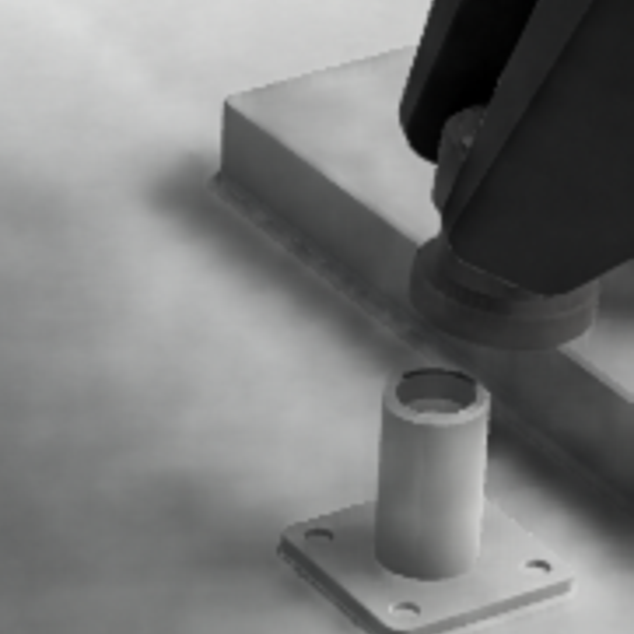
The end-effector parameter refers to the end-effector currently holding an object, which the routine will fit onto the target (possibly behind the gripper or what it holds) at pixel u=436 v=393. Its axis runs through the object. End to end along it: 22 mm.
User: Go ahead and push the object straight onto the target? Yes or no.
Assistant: No. Tilt the object's back end 6° to the left, pivoting on its leading end. Move the object 4.5 mm to the left and 7.9 mm toward the viewer. Then guide it straight on.
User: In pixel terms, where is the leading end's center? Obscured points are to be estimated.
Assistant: x=499, y=306
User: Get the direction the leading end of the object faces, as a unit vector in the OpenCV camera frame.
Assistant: [-0.03, 0.83, 0.56]
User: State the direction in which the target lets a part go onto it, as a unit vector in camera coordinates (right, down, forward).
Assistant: [0.07, 0.83, 0.55]
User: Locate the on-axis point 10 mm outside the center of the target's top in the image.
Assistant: x=442, y=283
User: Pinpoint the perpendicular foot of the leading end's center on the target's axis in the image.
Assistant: x=438, y=353
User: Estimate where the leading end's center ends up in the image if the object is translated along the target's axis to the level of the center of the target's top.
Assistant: x=496, y=346
